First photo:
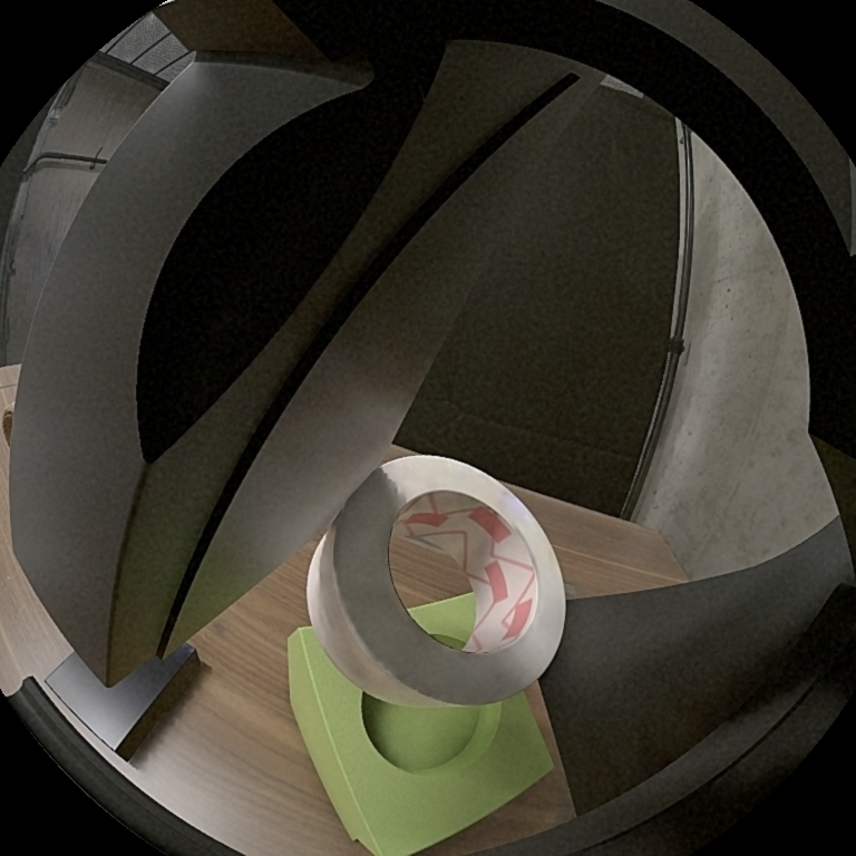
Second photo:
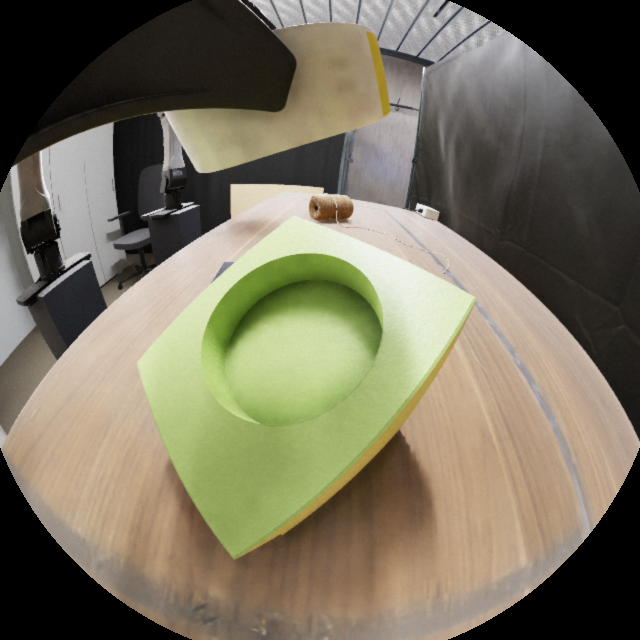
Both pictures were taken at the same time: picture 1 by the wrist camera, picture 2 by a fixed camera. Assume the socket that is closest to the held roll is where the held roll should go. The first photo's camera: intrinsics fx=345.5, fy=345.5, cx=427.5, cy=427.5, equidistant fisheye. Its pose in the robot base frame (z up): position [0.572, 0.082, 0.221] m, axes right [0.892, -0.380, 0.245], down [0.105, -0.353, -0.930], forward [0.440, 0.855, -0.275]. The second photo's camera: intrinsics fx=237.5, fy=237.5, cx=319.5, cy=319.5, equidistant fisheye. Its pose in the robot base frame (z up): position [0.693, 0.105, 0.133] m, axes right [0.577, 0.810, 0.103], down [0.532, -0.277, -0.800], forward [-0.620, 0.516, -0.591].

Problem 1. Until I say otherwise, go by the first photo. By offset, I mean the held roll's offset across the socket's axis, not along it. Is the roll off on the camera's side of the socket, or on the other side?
the camera's side
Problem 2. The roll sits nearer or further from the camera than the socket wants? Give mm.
Nearer, 24.6 mm.
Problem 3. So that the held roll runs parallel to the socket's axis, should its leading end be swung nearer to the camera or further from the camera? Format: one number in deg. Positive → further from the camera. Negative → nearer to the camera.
0.8
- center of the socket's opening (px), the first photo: x=438, y=704
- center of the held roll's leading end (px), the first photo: x=418, y=598
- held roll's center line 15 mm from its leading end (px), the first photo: x=443, y=583
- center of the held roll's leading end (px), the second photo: x=288, y=126
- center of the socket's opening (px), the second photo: x=280, y=323
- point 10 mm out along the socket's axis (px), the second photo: x=267, y=306
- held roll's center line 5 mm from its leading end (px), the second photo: x=284, y=114
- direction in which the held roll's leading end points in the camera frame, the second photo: [0.24, 0.52, 0.82]
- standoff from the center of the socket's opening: 48.9 mm
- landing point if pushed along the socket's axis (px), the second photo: x=324, y=232
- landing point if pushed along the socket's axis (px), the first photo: x=365, y=626
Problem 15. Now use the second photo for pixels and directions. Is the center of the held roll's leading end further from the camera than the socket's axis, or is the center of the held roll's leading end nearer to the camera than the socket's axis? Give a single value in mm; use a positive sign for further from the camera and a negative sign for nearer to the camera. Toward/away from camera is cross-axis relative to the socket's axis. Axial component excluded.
37.0
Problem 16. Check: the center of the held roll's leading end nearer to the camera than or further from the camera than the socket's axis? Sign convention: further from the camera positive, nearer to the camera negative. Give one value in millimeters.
37.0
